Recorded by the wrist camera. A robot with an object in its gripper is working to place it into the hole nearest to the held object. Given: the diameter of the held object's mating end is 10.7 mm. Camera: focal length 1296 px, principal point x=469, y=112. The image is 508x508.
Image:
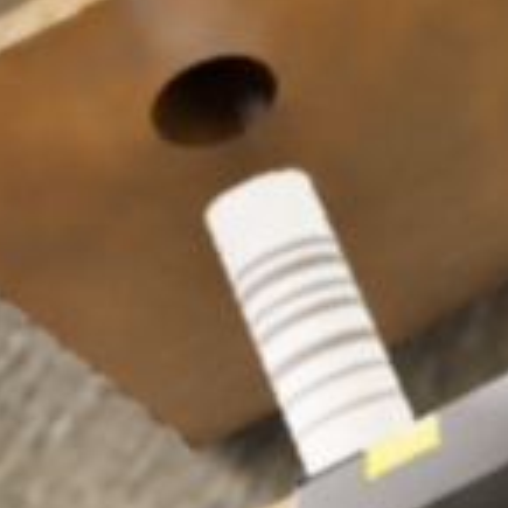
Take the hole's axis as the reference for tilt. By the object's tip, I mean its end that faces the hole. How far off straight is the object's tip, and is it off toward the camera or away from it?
14°, toward the camera
